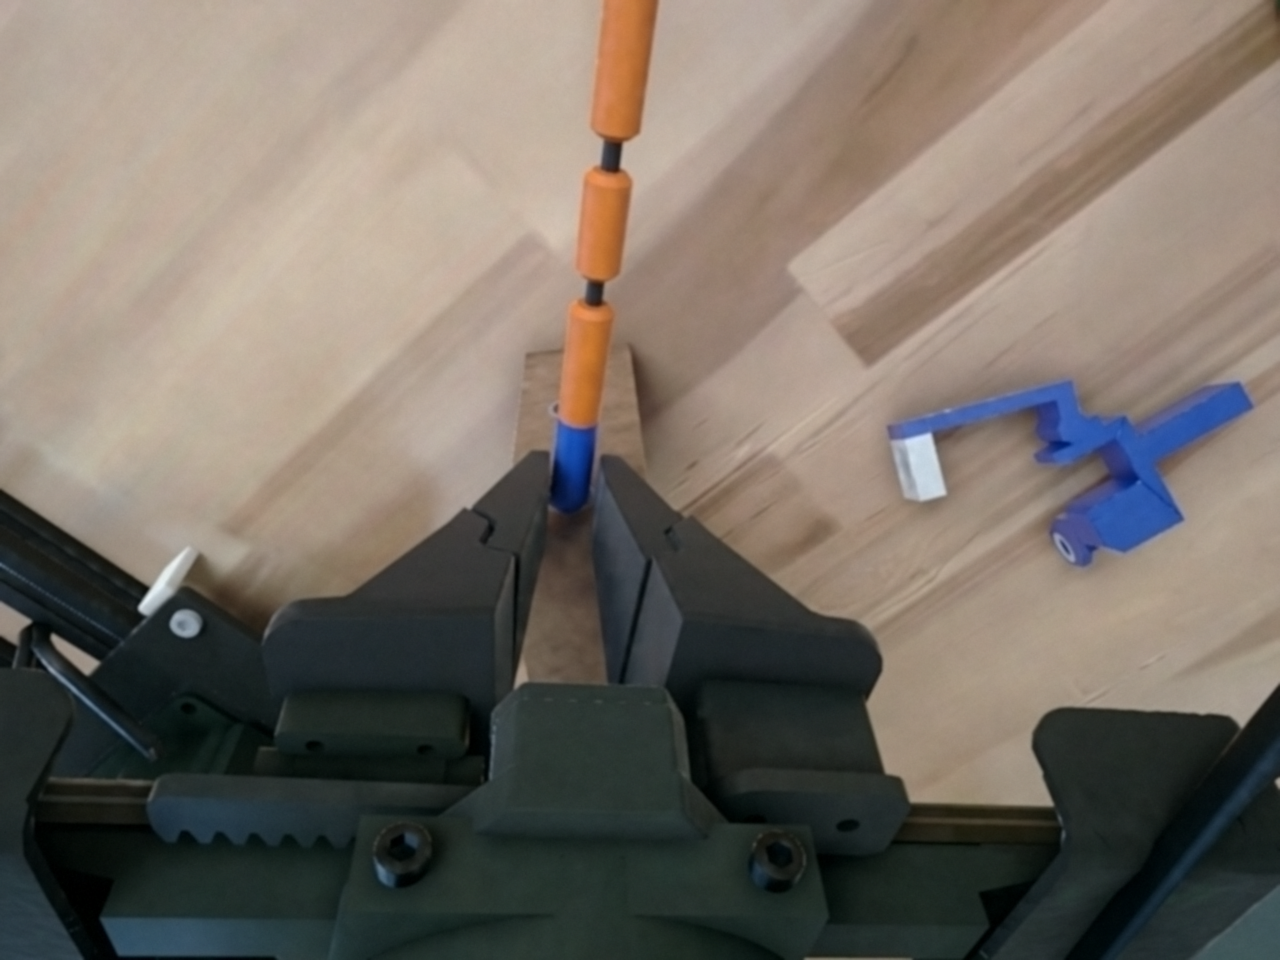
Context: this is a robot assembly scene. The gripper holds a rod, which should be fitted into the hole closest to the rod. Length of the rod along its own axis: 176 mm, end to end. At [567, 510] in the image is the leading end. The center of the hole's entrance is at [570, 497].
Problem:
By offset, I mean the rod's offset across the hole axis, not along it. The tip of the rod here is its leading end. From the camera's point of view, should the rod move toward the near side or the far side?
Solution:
Toward the far side.

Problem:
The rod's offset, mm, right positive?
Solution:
-1.1 mm

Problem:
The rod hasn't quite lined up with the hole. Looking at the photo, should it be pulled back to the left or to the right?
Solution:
It should be pulled back to the right.

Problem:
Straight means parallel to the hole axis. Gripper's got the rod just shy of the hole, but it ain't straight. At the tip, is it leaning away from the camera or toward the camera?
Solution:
Away

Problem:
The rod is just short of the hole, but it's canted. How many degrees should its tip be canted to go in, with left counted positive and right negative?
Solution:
-12°

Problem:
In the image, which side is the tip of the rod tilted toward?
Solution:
Left
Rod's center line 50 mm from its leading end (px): [594, 294]
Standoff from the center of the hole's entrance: 1.2 mm
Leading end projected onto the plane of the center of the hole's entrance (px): [567, 514]
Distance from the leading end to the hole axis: 7.0 mm
